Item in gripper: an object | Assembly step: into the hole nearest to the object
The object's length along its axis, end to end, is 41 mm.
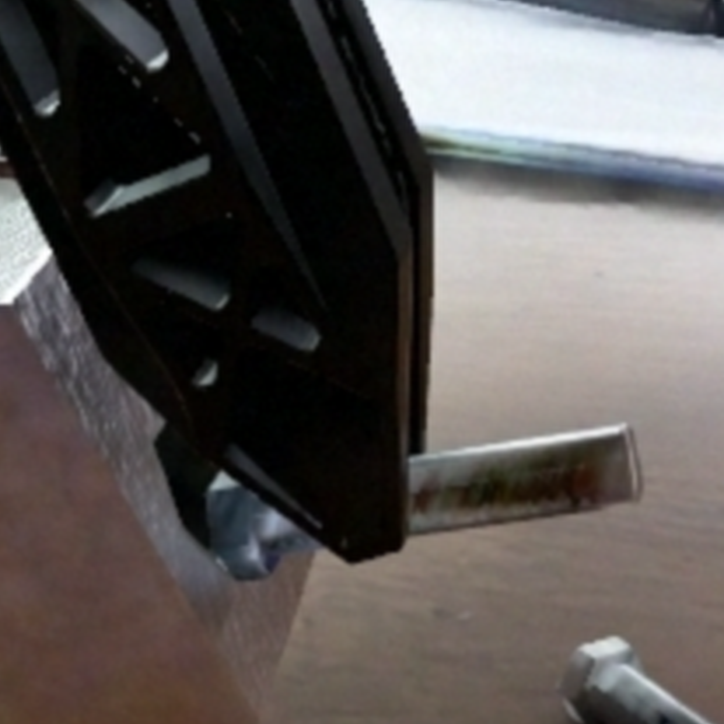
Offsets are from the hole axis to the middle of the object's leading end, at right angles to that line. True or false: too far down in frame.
True

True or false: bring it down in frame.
False

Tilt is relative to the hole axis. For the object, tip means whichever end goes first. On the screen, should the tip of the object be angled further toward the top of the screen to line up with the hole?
No

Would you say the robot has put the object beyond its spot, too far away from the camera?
No

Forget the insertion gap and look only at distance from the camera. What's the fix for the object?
Move it away from the camera.
